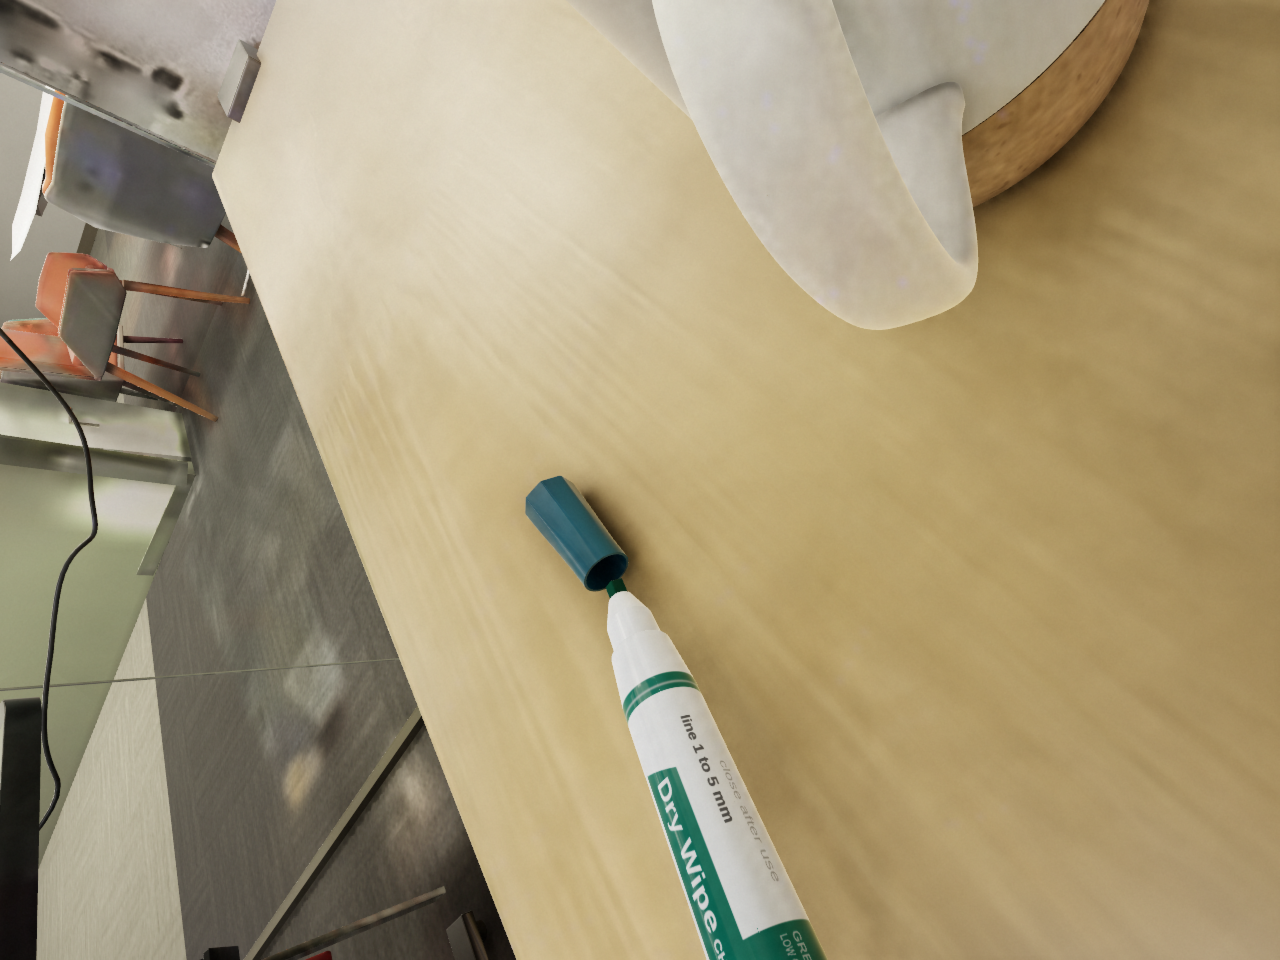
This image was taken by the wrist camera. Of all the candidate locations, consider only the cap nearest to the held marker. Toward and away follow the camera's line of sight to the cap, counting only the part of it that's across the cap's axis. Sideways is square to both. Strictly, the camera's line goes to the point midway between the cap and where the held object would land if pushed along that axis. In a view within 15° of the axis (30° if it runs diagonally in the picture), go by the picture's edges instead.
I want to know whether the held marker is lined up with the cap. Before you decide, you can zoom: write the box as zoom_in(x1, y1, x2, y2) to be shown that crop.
zoom_in(570, 510, 730, 670)
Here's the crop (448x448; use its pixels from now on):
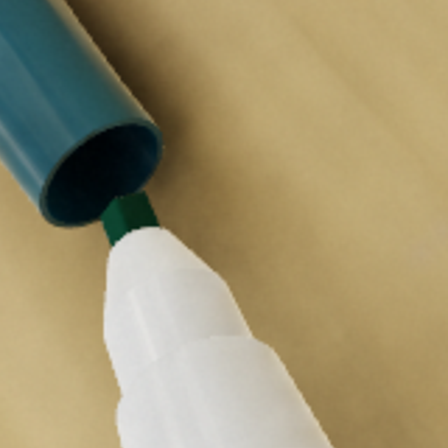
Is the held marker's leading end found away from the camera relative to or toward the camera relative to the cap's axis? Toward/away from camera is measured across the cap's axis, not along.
Toward
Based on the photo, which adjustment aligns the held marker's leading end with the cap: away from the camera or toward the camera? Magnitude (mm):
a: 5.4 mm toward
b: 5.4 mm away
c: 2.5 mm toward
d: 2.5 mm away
d
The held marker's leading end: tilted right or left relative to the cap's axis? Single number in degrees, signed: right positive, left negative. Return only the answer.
12
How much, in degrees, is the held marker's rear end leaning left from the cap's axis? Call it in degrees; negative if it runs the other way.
12
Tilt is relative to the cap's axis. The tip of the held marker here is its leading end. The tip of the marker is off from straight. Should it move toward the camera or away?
toward
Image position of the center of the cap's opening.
(102, 174)
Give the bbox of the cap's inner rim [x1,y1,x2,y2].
[45, 124, 158, 223]
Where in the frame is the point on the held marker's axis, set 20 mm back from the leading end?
(191, 355)
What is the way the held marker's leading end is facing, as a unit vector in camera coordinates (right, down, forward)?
[-0.32, -0.59, 0.74]
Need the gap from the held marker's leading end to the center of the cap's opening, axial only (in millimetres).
5.3 mm
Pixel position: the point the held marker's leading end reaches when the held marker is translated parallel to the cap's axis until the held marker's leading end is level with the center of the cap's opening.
(98, 160)
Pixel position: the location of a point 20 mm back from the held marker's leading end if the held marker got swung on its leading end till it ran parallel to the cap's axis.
(242, 345)
